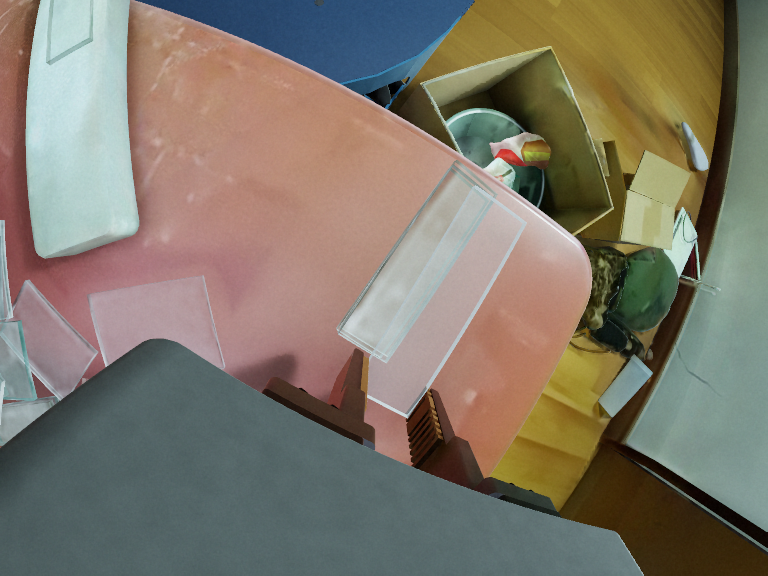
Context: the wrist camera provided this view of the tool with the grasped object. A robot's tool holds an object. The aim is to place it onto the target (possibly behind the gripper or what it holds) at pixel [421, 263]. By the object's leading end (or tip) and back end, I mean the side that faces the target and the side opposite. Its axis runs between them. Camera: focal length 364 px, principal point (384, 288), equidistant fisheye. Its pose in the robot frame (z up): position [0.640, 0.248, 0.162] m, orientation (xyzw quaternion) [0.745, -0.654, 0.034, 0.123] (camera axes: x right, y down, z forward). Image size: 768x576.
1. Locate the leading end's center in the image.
(441, 303)
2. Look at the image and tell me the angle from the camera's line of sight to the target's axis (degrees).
19
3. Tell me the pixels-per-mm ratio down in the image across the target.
2.3
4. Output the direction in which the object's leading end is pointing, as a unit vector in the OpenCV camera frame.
[-0.11, -0.09, 0.99]
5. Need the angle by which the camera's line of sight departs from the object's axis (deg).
17
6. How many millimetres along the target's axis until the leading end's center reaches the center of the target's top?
15.5 mm
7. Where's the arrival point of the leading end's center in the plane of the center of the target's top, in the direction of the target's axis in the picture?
(428, 297)
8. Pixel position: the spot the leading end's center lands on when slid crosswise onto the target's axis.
(433, 266)
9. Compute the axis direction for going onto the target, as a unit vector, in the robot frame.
[0.00, 0.00, -1.00]
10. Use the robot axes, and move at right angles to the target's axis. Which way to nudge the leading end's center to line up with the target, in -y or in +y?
+y
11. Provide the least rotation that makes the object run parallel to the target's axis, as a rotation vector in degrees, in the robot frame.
[6, -2, 0]
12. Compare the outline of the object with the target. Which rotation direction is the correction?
Clockwise
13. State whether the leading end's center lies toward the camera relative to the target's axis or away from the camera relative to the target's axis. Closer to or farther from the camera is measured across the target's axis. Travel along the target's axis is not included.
away
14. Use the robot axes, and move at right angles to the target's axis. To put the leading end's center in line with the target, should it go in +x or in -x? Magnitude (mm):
14.2 mm +x
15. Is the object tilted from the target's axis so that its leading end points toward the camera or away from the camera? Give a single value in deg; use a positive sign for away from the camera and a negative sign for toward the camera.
7
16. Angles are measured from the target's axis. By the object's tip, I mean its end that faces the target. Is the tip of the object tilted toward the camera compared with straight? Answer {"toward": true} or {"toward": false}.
{"toward": false}
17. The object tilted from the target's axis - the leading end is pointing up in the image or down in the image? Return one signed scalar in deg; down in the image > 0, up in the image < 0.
1
